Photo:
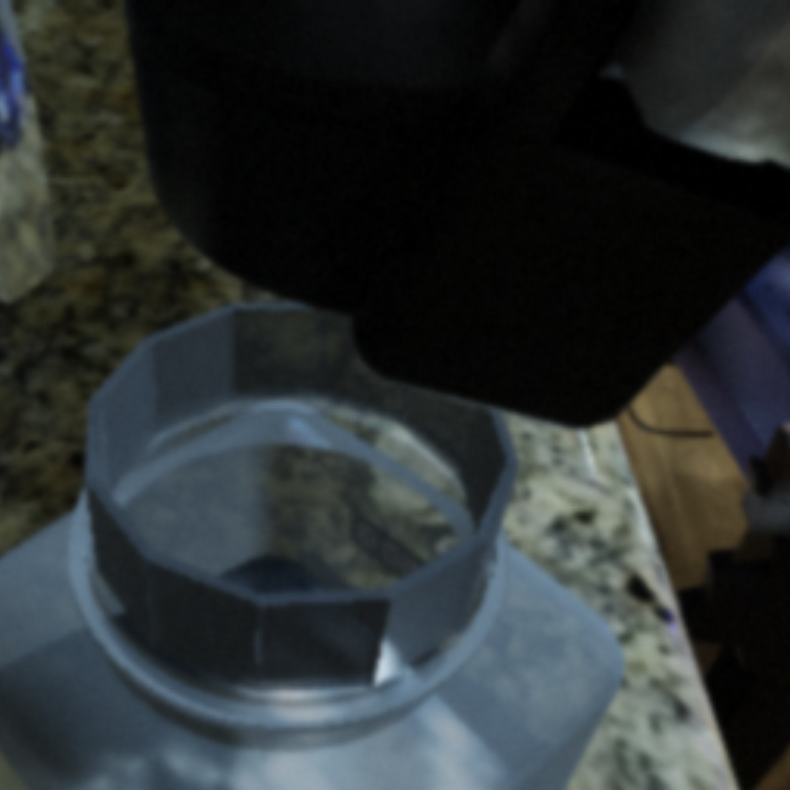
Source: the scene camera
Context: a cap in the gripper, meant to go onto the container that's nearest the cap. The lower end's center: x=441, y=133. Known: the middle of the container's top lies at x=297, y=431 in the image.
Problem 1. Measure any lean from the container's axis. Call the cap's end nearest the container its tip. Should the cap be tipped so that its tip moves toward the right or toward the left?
Its tip should move toward the left.

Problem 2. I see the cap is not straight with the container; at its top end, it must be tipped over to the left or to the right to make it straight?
It must be tipped to the right.

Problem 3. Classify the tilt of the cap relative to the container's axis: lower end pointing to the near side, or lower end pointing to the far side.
Far side

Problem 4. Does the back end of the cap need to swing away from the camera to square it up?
Yes

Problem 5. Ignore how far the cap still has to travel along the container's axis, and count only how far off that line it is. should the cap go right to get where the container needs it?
no

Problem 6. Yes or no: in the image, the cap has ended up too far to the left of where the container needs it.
No

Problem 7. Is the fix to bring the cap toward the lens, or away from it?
Toward the lens, 7.2 mm.

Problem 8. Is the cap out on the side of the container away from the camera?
Yes

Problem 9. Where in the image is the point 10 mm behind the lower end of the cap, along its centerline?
x=447, y=31

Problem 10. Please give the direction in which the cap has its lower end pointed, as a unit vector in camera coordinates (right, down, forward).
[0.09, 0.67, 0.74]

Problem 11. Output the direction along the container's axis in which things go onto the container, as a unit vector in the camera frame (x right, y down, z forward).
[-0.01, 0.70, 0.71]

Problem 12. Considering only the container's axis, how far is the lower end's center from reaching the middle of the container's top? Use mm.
34.1 mm

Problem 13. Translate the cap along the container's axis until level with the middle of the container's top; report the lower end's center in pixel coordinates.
x=397, y=400

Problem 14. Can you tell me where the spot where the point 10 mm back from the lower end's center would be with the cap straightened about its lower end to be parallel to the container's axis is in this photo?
x=458, y=28

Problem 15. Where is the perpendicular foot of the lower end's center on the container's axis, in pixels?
x=317, y=161
